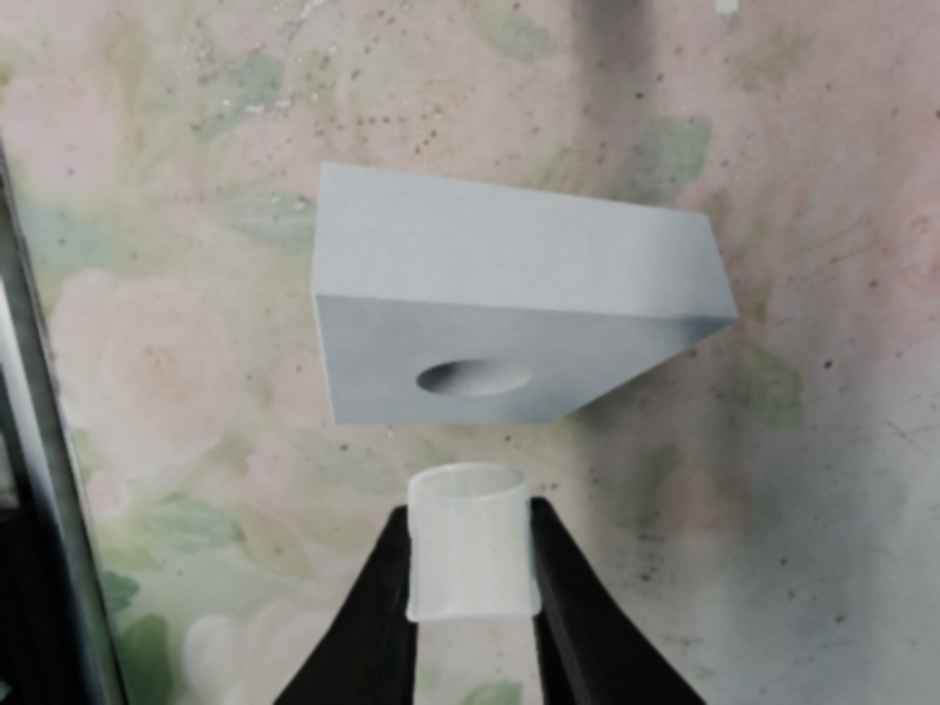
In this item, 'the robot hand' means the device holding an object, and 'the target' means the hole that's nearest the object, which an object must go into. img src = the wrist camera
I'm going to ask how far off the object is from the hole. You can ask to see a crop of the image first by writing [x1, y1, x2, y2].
[200, 275, 630, 705]
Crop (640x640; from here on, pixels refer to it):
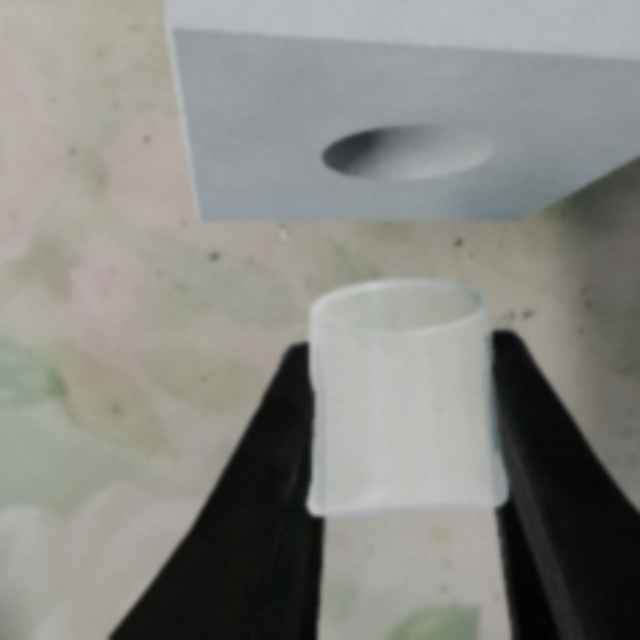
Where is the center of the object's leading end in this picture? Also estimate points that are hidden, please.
[399, 307]
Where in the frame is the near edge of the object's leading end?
[396, 277]
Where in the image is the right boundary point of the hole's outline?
[494, 150]
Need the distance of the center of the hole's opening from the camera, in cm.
10.8 cm
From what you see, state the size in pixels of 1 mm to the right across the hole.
6.1
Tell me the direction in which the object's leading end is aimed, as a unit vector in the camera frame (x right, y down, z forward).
[-0.05, -0.84, 0.55]
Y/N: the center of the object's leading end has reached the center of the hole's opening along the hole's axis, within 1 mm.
no
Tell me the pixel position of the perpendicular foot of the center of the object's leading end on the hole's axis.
[418, 308]
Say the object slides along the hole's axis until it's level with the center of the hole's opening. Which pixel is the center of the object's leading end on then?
[390, 149]
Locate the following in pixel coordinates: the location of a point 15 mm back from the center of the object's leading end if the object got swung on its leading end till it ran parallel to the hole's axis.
[405, 420]
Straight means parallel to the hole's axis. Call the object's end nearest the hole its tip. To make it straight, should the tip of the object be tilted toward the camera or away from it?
The tip should be tilted 12° toward the camera.
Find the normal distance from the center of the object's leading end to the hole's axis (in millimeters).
4.7
